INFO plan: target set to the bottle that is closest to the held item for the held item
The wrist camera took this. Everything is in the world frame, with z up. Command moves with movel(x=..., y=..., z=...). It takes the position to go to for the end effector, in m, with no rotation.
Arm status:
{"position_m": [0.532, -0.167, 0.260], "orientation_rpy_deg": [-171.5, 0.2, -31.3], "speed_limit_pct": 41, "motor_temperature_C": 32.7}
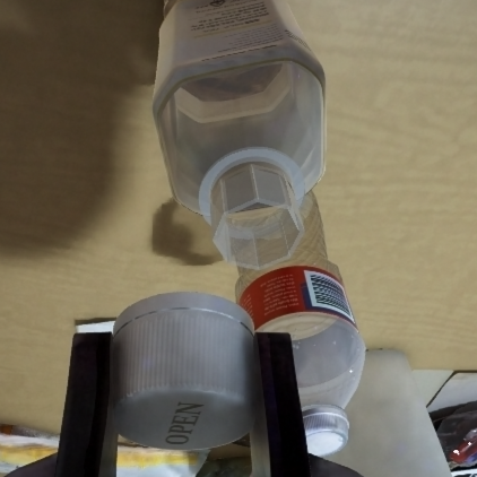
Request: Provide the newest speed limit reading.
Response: 41%

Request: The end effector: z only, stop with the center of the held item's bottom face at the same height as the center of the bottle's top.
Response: movel(x=0.532, y=-0.167, z=0.221)
